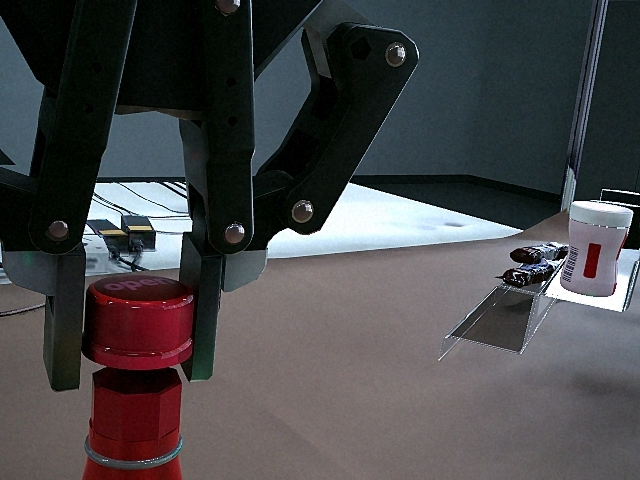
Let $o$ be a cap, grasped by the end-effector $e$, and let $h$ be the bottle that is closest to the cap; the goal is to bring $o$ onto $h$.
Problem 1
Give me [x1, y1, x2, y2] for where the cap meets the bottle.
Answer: [90, 250, 270, 430]
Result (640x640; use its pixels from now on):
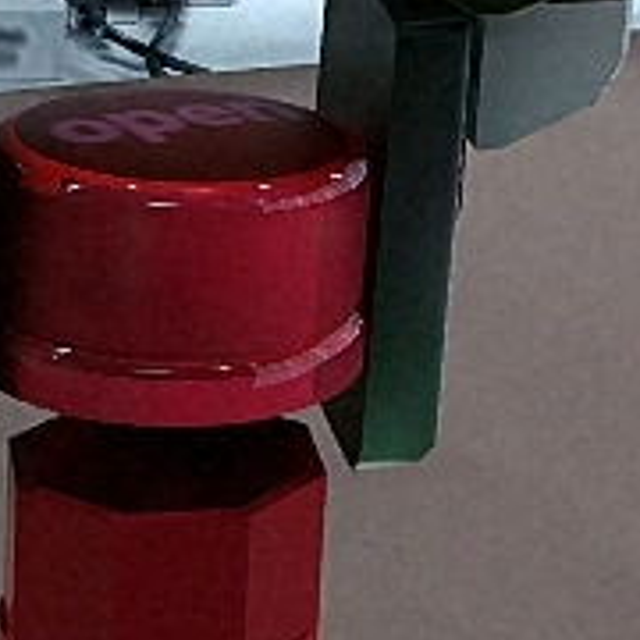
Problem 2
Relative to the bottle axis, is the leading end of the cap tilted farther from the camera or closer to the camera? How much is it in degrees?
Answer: 0°
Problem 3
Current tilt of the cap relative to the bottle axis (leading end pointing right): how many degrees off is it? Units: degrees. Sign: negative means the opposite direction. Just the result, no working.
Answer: -1
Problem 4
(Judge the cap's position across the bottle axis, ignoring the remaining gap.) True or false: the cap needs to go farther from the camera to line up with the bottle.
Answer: False
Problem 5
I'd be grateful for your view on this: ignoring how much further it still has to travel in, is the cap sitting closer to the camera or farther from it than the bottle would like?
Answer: farther
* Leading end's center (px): (169, 351)
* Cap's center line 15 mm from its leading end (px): (181, 161)
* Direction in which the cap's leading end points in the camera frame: [-0.11, 0.97, 0.21]
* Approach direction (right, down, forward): [-0.10, 0.97, 0.22]
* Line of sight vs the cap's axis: 69°
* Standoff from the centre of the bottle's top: 7 mm
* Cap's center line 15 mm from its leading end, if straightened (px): (177, 162)
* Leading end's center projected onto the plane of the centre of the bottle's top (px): (165, 437)
